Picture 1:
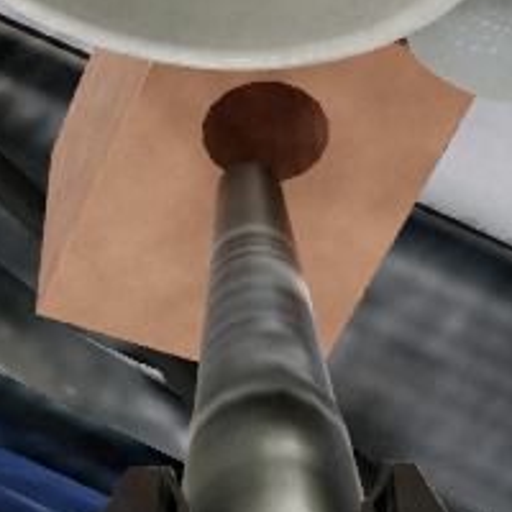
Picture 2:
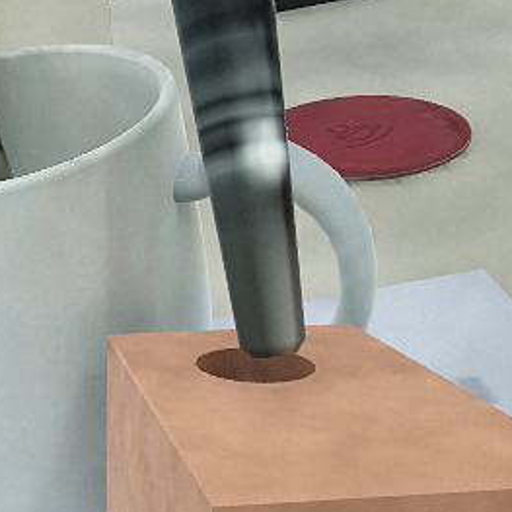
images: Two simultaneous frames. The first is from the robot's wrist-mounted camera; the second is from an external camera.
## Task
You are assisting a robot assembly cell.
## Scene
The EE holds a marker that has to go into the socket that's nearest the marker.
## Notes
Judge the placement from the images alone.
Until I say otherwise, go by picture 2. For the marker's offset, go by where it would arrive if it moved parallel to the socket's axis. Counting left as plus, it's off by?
-2.9 mm

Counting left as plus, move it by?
2.9 mm

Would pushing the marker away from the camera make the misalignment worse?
No

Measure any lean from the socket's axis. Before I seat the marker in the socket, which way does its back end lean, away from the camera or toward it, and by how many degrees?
Away from the camera, by 12 degrees.

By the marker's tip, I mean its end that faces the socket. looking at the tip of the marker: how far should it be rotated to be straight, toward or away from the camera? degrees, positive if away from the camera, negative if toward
+12°

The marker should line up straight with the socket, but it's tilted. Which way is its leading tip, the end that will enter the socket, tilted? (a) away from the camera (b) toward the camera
b

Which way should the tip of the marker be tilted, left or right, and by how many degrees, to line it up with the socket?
Left, 11 degrees

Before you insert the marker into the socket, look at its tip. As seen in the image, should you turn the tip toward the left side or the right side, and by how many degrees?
The left side, 11 degrees
